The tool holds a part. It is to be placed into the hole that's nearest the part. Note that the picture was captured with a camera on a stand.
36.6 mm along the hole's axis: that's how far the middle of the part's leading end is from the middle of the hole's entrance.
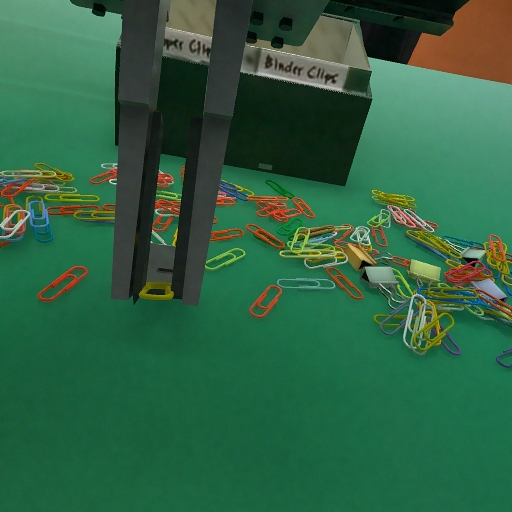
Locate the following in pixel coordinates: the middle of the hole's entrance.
[169, 271]
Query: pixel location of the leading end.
[161, 283]
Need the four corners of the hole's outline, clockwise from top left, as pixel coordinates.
[156, 267], [182, 270], [181, 275], [156, 272]
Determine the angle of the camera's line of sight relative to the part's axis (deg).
6.3
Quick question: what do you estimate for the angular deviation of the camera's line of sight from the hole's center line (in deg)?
3.5
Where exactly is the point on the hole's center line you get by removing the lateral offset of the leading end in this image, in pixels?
[164, 277]
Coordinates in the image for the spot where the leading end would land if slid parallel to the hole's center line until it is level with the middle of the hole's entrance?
[167, 276]
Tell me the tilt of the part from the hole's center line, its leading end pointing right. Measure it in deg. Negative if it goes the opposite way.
0.2
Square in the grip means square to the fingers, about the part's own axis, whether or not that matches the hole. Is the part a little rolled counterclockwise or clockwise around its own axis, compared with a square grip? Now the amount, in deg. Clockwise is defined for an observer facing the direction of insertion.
2.4° counterclockwise
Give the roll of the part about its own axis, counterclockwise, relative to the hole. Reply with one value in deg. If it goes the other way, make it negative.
3.4
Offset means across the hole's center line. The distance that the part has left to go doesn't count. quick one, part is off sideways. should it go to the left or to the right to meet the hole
to the right
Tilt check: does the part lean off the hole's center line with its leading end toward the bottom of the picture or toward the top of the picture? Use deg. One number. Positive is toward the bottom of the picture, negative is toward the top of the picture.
-1.1
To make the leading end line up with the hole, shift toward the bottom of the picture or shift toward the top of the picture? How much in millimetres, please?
2 mm up
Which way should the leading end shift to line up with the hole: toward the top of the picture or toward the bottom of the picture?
up
